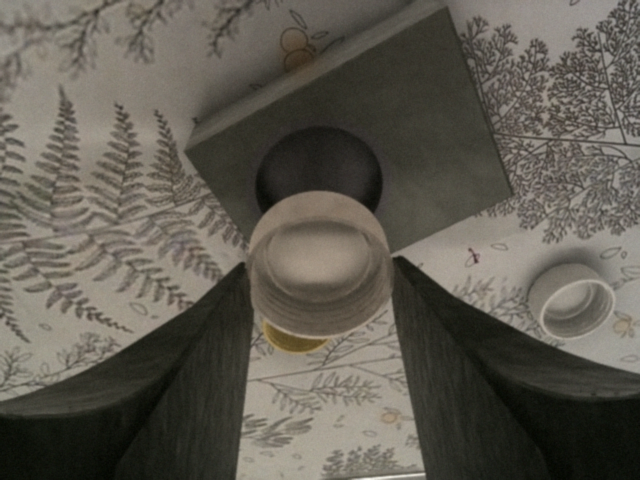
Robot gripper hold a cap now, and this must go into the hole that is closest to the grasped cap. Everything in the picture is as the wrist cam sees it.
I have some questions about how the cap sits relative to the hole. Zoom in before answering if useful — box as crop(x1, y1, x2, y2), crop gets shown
crop(120, 70, 450, 400)
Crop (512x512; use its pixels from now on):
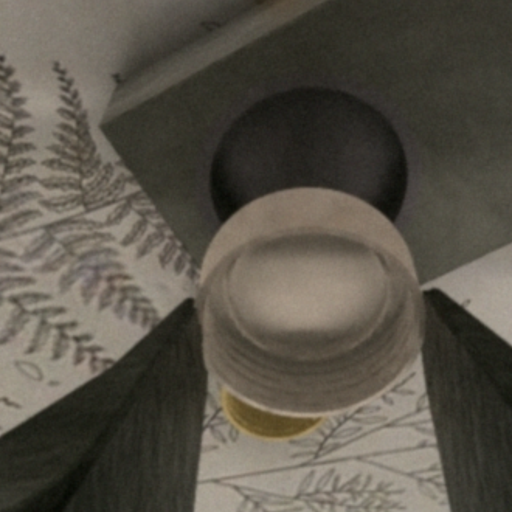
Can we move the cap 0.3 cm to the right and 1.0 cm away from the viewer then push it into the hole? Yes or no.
No. That move goes the wrong way. Swing the cap's rear end 3° to the right, pivoting on its leading end. Shift the cap 0.3 cm to the right and 1.0 cm toward the viewer. Then push it straight in.
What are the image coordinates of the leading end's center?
(307, 278)
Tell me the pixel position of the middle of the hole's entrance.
(309, 184)
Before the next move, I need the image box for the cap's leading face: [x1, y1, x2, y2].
[203, 184, 410, 360]
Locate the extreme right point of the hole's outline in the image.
(407, 167)
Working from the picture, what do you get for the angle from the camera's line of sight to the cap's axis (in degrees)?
32
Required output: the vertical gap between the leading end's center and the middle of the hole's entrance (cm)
2.1
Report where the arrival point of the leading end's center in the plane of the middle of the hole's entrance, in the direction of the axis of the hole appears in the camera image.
(300, 227)
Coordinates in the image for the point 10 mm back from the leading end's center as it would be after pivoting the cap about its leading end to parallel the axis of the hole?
(311, 307)
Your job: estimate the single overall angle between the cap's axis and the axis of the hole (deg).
3
